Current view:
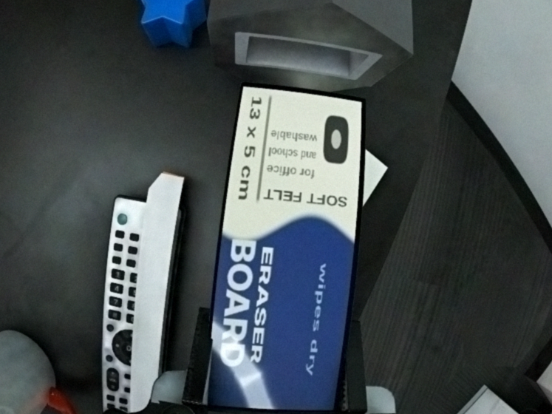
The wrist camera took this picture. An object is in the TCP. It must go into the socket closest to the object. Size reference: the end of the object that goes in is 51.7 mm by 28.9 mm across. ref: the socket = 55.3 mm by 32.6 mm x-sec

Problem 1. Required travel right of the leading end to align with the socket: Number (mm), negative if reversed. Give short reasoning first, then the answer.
Leading end at (300, 102), socket at (303, 57)
Gap along the axis ≈ 26.6 mm
Pushed straight in, it lands at (305, 48)
Its miss has a component of 0.6 px right
Scale that way ≈ 2.15 px/mm
Offset = 0.6 / 2.15 = 0.3 mm
Final answer: -0.3
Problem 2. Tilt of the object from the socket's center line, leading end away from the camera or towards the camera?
Away
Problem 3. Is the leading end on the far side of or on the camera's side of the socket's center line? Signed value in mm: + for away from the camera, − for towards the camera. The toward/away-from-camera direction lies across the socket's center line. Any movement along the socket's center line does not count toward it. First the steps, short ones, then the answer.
Leading end at (300, 102), socket at (303, 57)
Gap along the axis ≈ 26.6 mm
Pushed straight in, it lands at (305, 48)
Its miss has a component of 8.5 px towards the camera
Scale that way ≈ 0.84 px/mm
Offset = 8.5 / 0.84 = 10.1 mm
Final answer: -10.1
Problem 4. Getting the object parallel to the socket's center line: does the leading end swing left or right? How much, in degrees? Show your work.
Leading end at (300, 102)
50 mm back along its center line: (290, 215)
If it were straight, that would be at (291, 216)
The difference has a component of 1.4 px left
At about 2.41 px/mm, that's 1.4 / 2.41 = 0.6 mm
Its back end leans asin(0.6 / 50) = 1° that way, so its leading end points right
Final answer: 1° left
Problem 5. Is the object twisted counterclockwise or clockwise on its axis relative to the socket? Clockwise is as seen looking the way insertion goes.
Counterclockwise
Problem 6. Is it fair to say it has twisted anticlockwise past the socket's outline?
Yes
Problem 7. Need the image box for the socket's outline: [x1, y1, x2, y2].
[245, 36, 370, 76]
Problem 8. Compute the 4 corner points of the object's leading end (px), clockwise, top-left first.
(241, 79), (367, 97), (349, 124), (243, 110)
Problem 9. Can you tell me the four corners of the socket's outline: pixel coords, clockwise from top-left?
(247, 36), (370, 55), (348, 76), (245, 62)
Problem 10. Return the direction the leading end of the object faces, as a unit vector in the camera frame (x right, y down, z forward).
[0.10, -0.99, 0.12]
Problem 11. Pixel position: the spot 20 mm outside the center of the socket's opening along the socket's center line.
(300, 95)
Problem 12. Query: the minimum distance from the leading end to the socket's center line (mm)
10.0
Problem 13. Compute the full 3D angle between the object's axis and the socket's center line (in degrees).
12
